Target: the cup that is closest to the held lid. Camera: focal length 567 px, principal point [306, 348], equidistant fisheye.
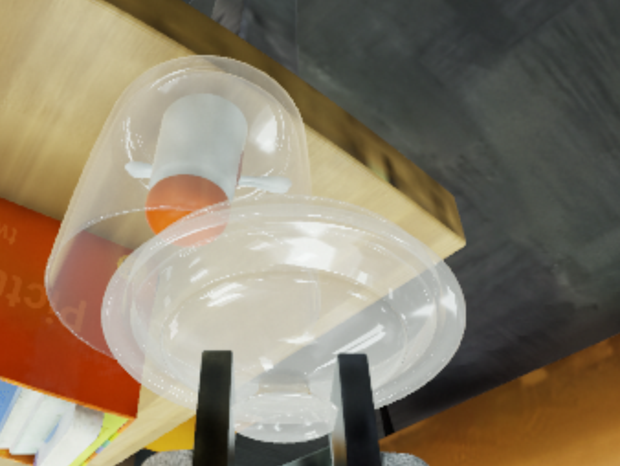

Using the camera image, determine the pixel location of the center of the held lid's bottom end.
[283, 310]

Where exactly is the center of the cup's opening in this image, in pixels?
[180, 307]

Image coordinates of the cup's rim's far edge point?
[184, 373]

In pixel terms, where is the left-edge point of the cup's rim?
[51, 299]

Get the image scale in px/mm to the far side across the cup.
1.8

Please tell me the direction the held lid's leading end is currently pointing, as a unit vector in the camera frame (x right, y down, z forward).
[-0.02, -0.84, 0.55]

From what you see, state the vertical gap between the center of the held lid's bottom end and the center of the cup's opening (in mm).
16.8 mm

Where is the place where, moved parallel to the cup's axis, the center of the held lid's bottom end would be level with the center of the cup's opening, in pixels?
[283, 262]

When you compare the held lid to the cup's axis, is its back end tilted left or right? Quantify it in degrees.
0°

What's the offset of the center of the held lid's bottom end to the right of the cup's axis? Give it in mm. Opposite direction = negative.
+30.0

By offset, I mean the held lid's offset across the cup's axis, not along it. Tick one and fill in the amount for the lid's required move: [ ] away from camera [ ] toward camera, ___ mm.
Away from camera, 25.5 mm

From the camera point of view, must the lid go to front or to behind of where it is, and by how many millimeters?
To behind, 25.5 mm

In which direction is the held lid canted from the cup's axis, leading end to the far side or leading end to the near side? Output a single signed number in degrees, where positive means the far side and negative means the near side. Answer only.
+1
